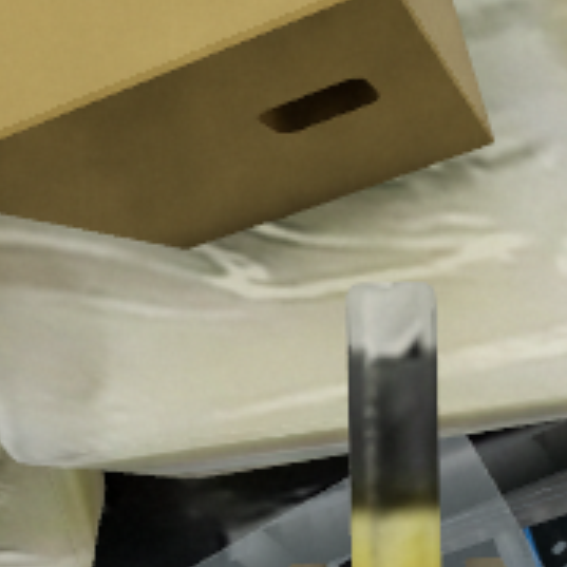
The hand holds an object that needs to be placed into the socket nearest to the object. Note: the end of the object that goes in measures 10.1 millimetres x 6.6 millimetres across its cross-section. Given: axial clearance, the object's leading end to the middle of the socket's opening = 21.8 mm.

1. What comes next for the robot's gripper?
Tilt the object's back end 15.7 degrees to the right and 3.2 degrees nearer to the camera, pivoting on its leading end. Roll it 13.6 degrees anticlockwise, as seen from its back end. Shift the object 1.9 mm to the left and 2.8 mm further from the camera. Then guide it straight in.
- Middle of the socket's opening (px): (320, 107)
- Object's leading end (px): (391, 283)
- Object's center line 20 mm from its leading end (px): (395, 460)
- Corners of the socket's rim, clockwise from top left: (250, 116), (360, 74), (384, 98), (284, 136)
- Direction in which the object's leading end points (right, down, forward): [-0.02, -1.00, -0.07]
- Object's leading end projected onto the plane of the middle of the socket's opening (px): (333, 94)
